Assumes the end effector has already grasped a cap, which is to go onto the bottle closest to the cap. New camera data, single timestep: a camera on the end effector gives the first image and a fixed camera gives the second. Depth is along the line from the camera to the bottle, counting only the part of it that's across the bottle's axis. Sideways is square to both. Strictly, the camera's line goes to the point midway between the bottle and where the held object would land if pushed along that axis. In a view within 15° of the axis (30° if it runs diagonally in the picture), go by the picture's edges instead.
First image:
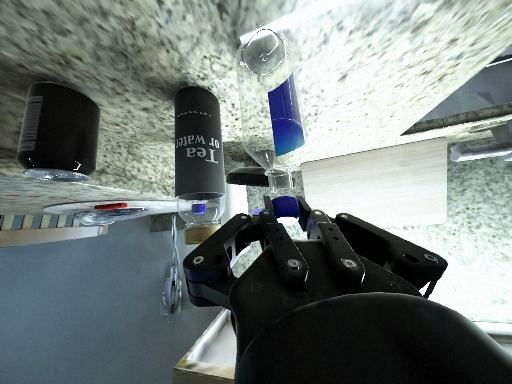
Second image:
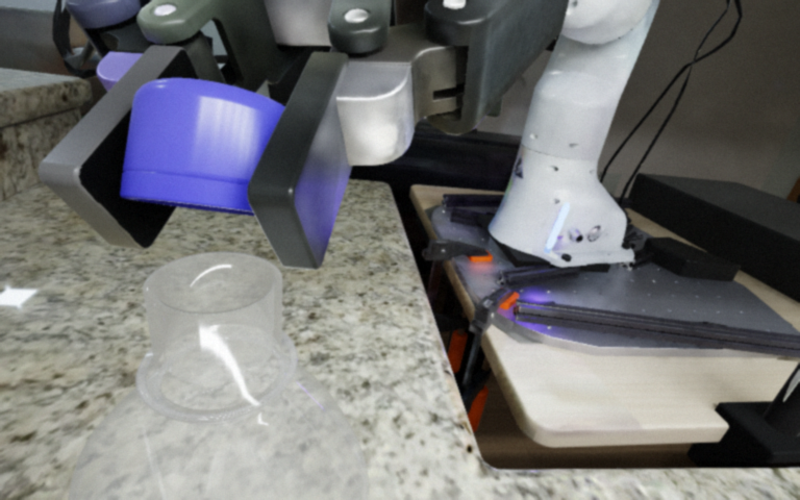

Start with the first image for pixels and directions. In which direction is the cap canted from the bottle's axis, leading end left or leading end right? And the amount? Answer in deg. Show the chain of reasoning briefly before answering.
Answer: Leading end at [283, 203]
10 mm back along its center line: [284, 212]
If it were straight, that would be at [284, 213]
The difference has a component of 0.0 px left
At about 0.99 px/mm, that's 0.0 / 0.99 = 0.0 mm
Its back end leans asin(0.0 / 10) = 0° that way
Answer: 0°

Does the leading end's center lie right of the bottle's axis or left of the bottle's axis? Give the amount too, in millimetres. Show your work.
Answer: Leading end at [283, 203], bottle at [281, 190]
Gap along the axis ≈ 14.5 mm
Pushed straight on, it lands at [281, 190]
Its miss has a component of 0.1 px left
Scale that way ≈ 0.95 px/mm
Offset = 0.1 / 0.95 = 0.1 mm
Answer: Left, 0.1 mm

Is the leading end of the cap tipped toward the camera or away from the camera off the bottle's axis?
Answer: Away

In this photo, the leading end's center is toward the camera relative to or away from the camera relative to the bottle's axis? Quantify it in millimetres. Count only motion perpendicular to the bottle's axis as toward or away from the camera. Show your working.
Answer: The first image: leading end at [283, 203], bottle at [281, 190]
The second image: leading end at [215, 209], bottle at [216, 280]
Let g be the gap along the axis, d the offset away from the first image's camera, and s the offset to the right in the first image
s ≈ -0.1 mm
In the first image it looks 14.0 mm out along the axis: 0.99 g + 0.17 d = 14.0
In the second image it looks 13.3 mm out along the axis: 0.86 g - 0.48 d - 0.19 s = 13.3
Solving: g = 14.4 mm, d = -1.8 mm
Answer: Toward, 1.8 mm
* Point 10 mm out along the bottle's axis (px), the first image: [282, 199]
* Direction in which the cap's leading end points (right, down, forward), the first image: [-0.01, -0.82, 0.57]
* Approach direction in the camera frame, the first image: [-0.10, -0.98, 0.17]
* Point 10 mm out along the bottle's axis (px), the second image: [213, 235]
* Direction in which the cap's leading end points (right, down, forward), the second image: [-0.11, 0.99, 0.01]
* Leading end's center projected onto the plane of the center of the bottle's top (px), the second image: [219, 276]

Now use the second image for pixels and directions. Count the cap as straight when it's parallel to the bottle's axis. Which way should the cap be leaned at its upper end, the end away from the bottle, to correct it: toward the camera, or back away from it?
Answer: Toward the camera

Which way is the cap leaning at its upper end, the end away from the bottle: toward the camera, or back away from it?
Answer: Back away from it
